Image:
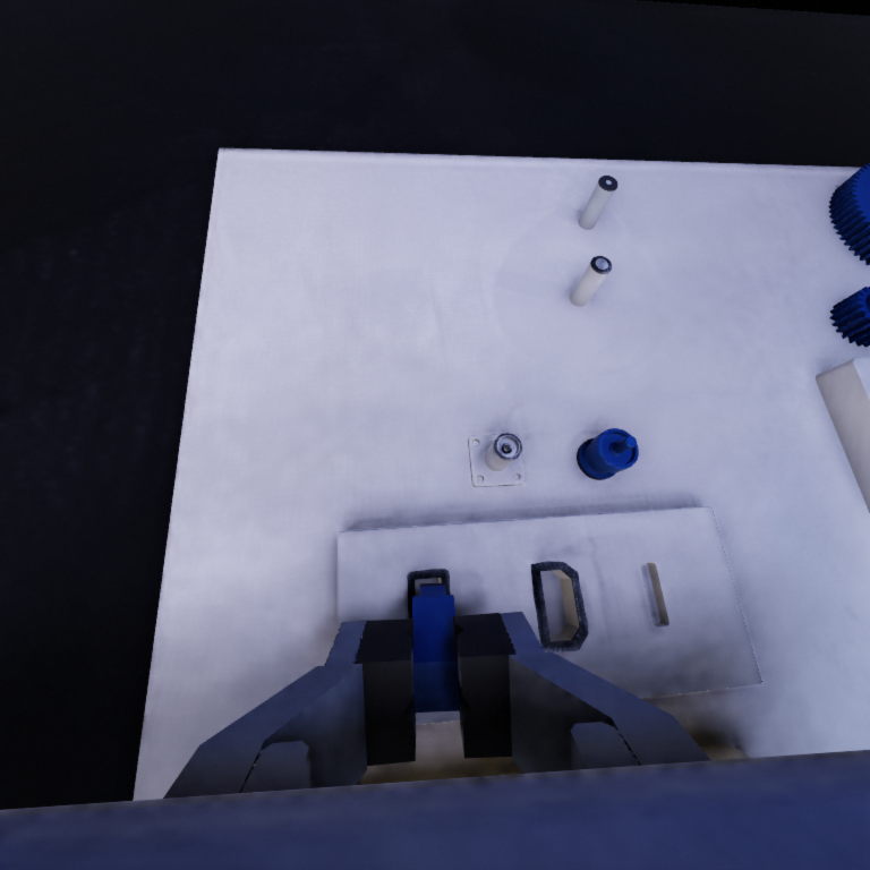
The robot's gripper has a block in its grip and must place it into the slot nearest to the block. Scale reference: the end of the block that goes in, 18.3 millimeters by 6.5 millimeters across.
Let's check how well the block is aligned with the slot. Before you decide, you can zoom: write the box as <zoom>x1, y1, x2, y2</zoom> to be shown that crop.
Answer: <zoom>330, 510, 520, 700</zoom>
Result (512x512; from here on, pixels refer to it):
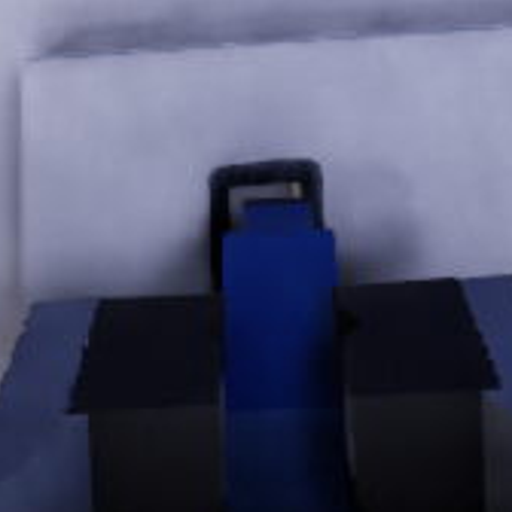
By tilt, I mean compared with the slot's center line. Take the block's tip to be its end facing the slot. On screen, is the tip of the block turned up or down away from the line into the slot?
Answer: up
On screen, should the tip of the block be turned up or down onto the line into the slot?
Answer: down
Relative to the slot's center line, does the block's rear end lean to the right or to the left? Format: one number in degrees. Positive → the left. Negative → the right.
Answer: 3
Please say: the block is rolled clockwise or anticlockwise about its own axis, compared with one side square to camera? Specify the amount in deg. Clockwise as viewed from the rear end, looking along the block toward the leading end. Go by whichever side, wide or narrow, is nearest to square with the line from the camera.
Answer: clockwise, 1 deg
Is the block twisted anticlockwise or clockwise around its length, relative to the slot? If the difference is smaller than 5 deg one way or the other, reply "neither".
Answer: neither
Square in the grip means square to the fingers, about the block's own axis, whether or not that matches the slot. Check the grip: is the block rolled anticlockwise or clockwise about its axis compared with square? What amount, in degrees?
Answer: clockwise, 1 deg
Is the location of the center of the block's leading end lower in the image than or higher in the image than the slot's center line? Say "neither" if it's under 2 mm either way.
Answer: neither
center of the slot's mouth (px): (271,286)
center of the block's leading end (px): (278,293)
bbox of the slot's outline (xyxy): [227, 181, 316, 397]
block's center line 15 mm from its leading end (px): (282,383)
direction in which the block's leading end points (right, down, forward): [-0.02, -0.02, 1.00]
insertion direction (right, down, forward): [-0.08, 0.31, 0.95]
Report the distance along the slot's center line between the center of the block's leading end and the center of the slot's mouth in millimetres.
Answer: Unclear when looking along the axis: roughly 2 to 15 mm. A side view would settle it.
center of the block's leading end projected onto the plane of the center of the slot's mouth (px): (273,284)
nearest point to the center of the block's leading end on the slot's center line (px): (276,295)
